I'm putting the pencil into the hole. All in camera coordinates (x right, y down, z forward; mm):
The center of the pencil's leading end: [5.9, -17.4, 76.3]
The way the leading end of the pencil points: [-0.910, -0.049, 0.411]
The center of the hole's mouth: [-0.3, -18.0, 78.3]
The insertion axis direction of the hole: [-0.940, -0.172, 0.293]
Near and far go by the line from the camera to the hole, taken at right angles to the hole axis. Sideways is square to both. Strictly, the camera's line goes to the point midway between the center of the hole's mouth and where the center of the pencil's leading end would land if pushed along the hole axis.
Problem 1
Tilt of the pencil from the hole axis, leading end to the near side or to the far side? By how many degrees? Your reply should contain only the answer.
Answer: far side, 6°

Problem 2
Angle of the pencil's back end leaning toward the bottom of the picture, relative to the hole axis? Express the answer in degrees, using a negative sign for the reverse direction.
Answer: -8

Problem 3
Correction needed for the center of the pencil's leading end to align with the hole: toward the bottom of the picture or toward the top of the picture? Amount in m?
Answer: down, 0.0005 m
